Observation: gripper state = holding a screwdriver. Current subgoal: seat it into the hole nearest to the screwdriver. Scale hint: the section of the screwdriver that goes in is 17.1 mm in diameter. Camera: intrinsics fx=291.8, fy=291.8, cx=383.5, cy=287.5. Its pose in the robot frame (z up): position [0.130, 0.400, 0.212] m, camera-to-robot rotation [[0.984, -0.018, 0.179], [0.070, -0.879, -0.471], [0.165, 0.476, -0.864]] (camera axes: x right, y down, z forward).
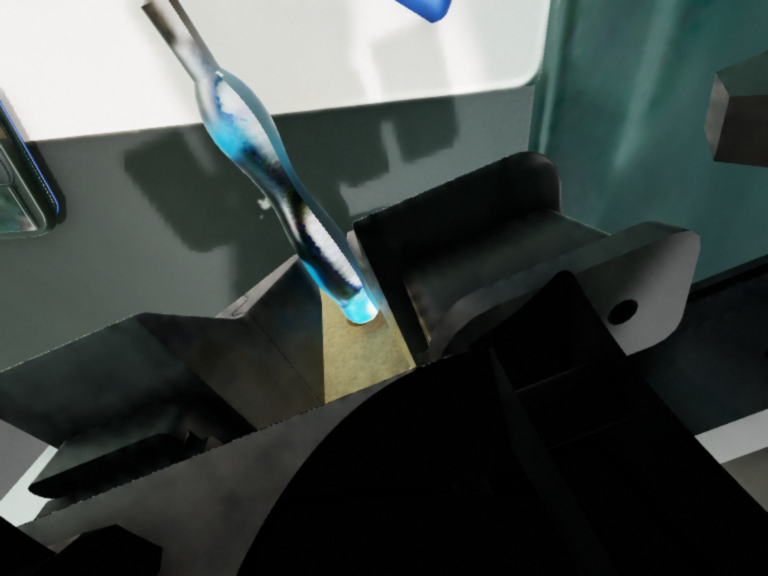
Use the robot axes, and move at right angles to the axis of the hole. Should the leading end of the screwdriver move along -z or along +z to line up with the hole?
-z

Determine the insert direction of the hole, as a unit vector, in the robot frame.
[0.42, -0.91, 0.00]

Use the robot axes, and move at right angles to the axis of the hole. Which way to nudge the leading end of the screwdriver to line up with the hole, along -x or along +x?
-x

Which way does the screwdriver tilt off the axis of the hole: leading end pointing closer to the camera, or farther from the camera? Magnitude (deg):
farther, 21°

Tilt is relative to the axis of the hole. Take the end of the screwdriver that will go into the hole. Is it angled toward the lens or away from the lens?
Away from the lens

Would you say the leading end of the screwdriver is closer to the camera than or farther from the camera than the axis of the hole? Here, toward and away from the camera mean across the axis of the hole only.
closer

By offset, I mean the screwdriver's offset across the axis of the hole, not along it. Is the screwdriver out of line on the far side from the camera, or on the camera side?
On the camera side, 8.6 mm.

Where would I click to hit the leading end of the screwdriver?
[365, 311]

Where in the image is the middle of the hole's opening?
[362, 314]

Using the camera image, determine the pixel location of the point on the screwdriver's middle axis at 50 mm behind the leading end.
[315, 236]

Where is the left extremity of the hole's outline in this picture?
[346, 322]

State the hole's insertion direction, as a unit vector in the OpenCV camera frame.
[0.35, 0.79, 0.50]

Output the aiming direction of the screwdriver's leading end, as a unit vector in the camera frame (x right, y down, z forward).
[0.28, 0.56, 0.78]

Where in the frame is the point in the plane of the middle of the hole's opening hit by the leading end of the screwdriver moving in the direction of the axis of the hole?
[370, 321]
